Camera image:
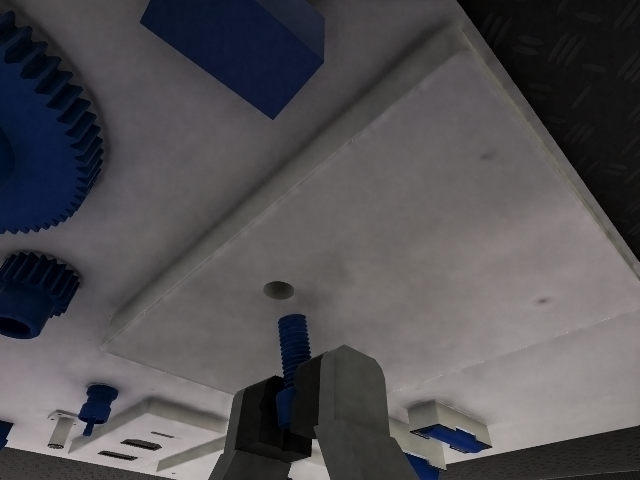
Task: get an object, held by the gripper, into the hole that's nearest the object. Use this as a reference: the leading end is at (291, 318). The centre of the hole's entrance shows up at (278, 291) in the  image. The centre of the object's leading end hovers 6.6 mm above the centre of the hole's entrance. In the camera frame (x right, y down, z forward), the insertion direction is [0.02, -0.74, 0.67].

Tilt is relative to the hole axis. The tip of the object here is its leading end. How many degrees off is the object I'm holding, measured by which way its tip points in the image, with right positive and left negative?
-10°
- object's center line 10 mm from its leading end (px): (295, 353)

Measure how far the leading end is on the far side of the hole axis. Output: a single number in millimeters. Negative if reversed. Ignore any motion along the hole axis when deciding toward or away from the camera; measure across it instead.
3.9

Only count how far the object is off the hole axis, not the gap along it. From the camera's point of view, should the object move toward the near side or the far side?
Toward the near side.
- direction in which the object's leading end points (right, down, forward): [-0.15, -0.84, 0.52]
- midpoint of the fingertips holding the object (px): (305, 370)
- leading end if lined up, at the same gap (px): (276, 310)

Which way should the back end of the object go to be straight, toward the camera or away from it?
Toward the camera, by 10°.
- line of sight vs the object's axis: 69°
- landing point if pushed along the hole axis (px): (293, 299)
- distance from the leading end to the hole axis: 5.9 mm
